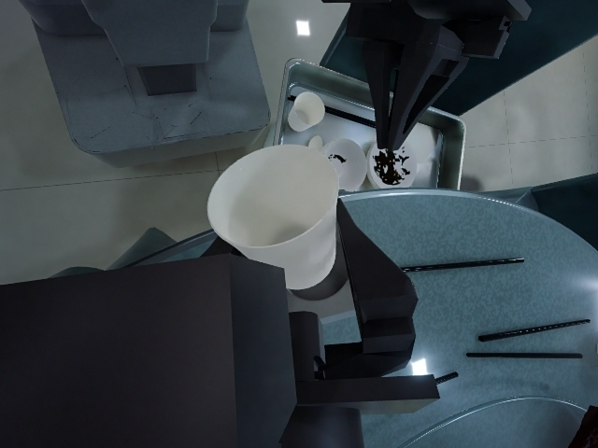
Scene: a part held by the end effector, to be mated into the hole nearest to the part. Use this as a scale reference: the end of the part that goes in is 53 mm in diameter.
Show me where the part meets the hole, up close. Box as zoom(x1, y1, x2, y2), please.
zoom(180, 140, 380, 340)
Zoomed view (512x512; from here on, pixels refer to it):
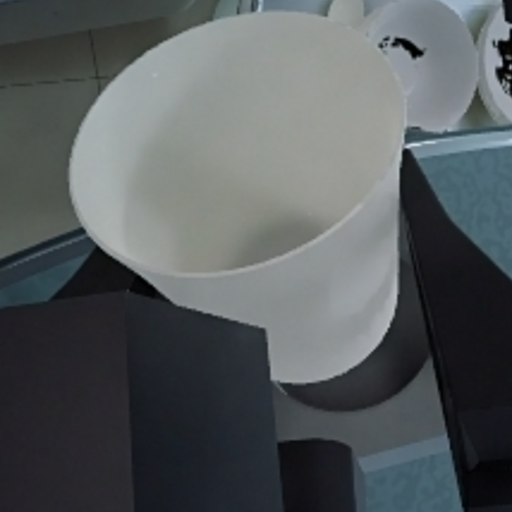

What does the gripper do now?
Tilt the part's tail end 10 degrees toward the bottom of the picture, pivoting on its leading end. Move the part 5.1 mm to the right and 3.6 mm toward the top of the picture. Then push it straight in.
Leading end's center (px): (307, 300)
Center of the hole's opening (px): (341, 315)
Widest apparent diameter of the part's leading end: 179 px
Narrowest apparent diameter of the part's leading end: 155 px
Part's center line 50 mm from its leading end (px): (260, 192)
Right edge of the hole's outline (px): (437, 309)
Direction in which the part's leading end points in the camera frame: [0.21, 0.57, 0.80]
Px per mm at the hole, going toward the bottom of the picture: 3.1
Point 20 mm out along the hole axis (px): (330, 295)
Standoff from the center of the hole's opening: 27.9 mm
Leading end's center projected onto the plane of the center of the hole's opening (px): (325, 327)
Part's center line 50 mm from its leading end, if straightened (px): (257, 228)
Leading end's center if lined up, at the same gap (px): (325, 286)
